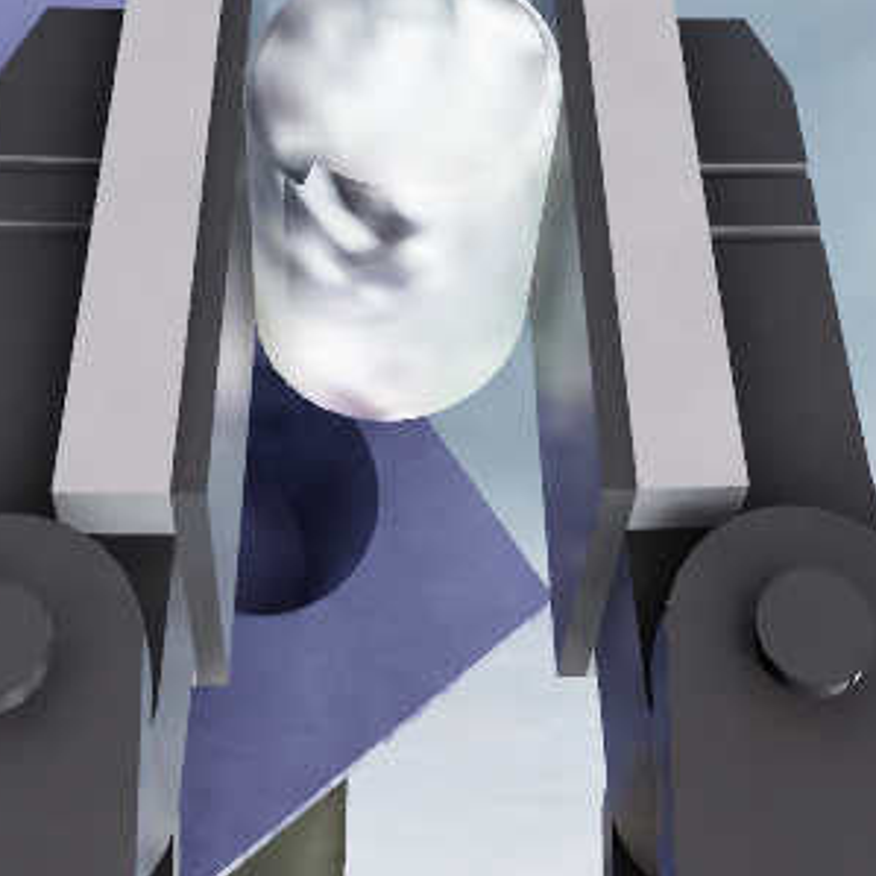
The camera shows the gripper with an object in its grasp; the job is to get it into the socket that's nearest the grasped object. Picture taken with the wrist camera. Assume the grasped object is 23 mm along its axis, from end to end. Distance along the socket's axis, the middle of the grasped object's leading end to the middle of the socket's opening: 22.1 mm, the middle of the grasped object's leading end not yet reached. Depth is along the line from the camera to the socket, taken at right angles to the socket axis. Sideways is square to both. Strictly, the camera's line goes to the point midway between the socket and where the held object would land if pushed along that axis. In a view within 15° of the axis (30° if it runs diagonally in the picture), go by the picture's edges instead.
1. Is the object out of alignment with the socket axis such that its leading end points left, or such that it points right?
Right

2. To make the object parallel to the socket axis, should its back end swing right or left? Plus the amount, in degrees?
18.9° right

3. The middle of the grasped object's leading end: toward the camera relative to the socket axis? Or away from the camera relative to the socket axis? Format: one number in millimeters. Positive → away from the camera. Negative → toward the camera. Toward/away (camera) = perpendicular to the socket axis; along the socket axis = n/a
2.3

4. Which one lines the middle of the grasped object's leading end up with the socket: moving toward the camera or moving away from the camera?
Toward
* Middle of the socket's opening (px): (257, 484)
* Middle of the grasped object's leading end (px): (392, 300)
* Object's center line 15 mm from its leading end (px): (401, 159)
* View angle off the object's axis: 31.0°
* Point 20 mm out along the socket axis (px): (377, 357)
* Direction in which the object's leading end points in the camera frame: [-0.10, 0.65, 0.75]
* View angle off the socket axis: 31.0°
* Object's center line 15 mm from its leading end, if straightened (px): (504, 177)
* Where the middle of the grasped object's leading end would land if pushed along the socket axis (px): (260, 445)
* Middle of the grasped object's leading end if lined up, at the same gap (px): (391, 341)
